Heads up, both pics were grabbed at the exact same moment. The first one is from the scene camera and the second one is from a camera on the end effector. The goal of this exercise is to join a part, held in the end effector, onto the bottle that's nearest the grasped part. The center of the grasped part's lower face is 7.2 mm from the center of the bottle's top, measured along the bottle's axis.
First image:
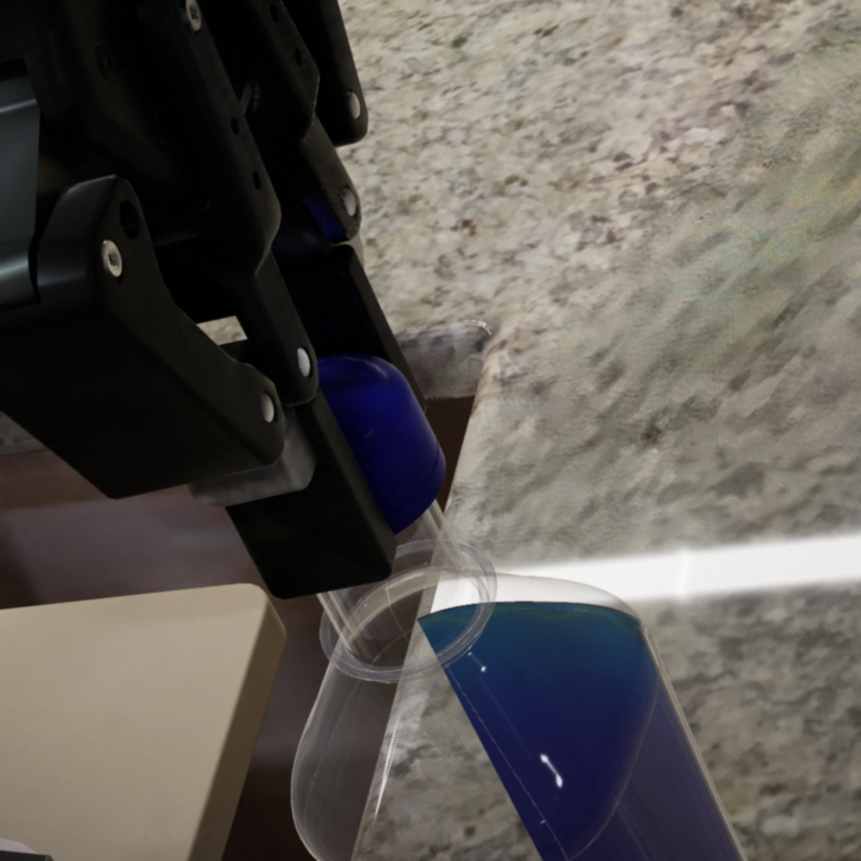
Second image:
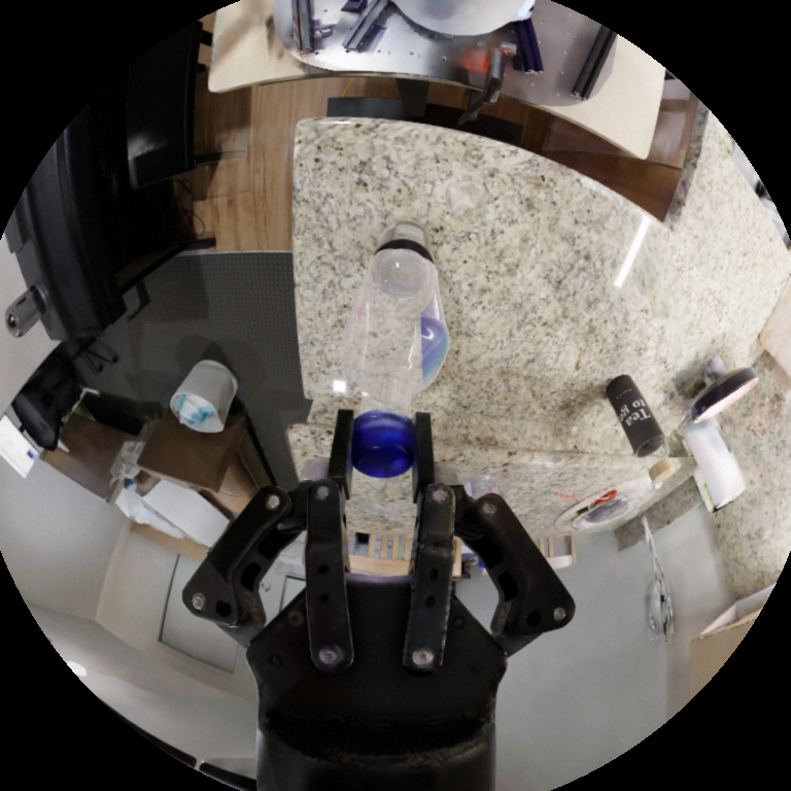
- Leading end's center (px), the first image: (359, 493)
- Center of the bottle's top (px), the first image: (363, 523)
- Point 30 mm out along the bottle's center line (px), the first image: (297, 394)
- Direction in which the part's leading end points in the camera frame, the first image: [0.34, 0.75, 0.57]
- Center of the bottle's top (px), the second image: (385, 415)
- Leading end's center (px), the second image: (383, 429)
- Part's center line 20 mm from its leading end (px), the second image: (381, 465)
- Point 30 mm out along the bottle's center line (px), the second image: (379, 468)
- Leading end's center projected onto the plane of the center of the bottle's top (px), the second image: (384, 418)
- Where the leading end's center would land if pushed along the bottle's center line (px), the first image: (375, 523)
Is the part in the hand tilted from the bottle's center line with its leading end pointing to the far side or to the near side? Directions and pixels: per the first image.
Near side
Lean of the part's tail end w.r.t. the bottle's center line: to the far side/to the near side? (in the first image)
Far side
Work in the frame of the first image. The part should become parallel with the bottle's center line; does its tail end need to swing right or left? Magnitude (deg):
Left, 1 degree
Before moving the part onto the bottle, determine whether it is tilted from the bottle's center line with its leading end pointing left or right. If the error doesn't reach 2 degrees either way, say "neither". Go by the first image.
neither
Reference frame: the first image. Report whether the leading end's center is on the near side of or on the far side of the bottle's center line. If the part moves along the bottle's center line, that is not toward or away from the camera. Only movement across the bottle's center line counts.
Near side
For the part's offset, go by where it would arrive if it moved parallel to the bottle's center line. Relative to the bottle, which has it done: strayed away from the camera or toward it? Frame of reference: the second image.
away
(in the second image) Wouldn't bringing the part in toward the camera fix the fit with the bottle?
Yes
